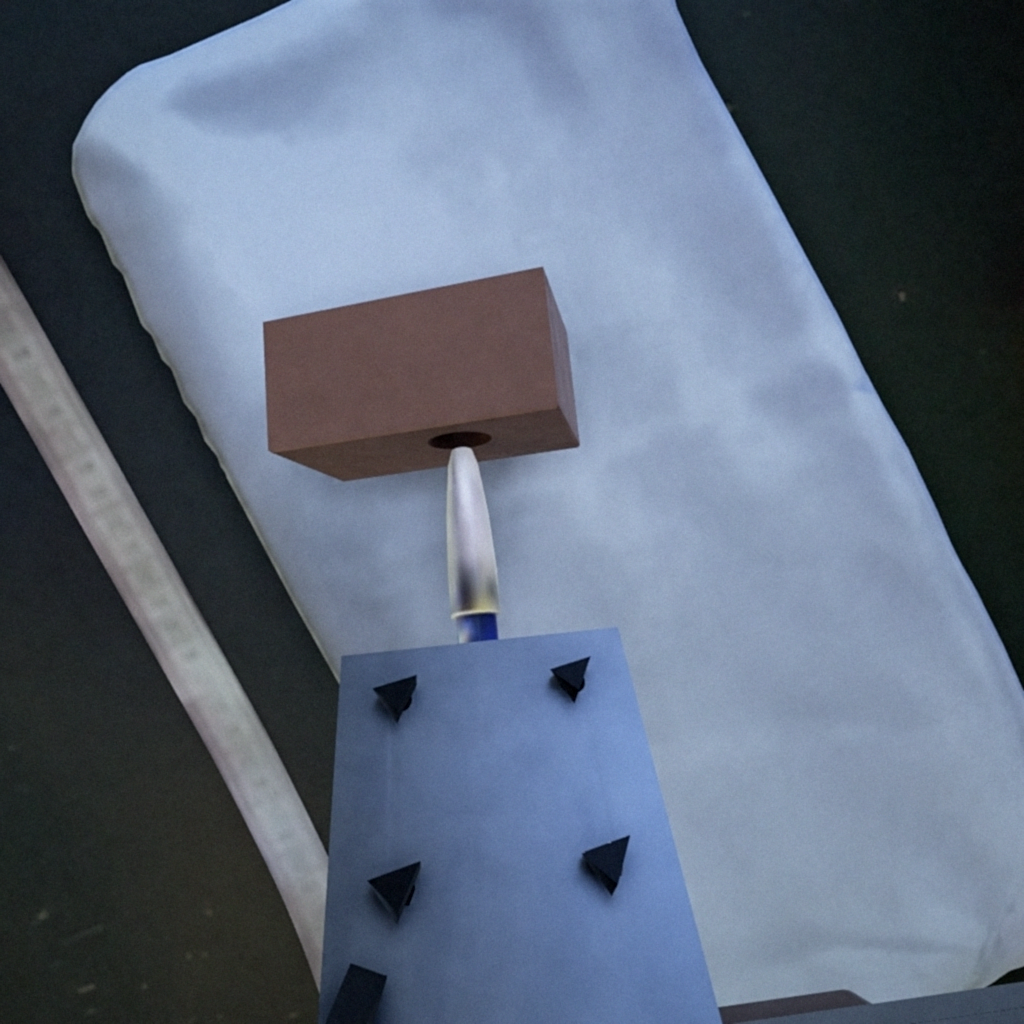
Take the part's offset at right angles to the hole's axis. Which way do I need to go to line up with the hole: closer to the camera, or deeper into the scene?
Deeper into the scene.

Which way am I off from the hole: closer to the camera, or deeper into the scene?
Closer to the camera.

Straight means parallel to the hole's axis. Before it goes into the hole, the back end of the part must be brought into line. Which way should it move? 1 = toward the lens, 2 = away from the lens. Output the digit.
2
